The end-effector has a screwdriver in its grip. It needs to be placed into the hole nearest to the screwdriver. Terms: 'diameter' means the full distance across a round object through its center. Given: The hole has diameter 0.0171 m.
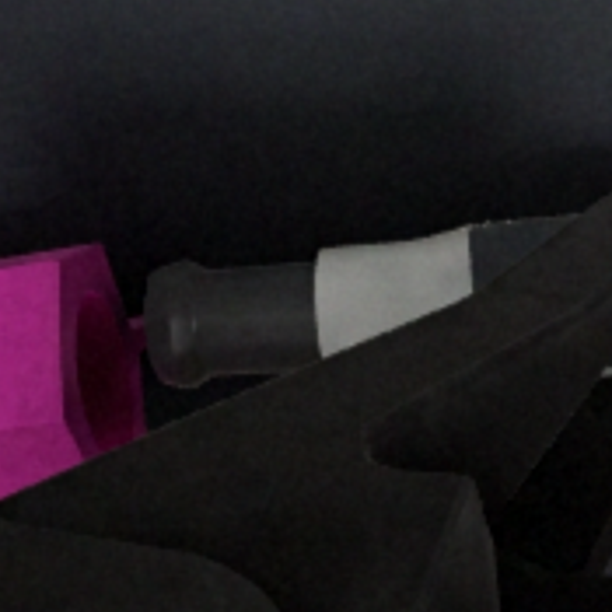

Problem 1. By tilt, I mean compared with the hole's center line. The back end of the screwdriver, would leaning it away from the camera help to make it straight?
Yes
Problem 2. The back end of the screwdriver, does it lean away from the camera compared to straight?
No
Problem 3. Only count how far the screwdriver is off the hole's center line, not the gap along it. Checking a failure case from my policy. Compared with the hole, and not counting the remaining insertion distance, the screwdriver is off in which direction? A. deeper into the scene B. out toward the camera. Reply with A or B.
A
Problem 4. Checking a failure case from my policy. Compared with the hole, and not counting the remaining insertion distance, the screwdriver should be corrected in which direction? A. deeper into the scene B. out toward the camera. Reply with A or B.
B
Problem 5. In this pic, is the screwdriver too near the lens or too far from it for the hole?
Too far
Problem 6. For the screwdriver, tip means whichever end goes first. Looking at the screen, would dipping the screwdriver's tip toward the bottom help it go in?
Yes
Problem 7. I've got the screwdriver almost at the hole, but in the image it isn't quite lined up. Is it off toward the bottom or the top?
top
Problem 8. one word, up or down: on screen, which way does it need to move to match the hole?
down
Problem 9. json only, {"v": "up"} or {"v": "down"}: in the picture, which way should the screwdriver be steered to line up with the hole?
{"v": "down"}
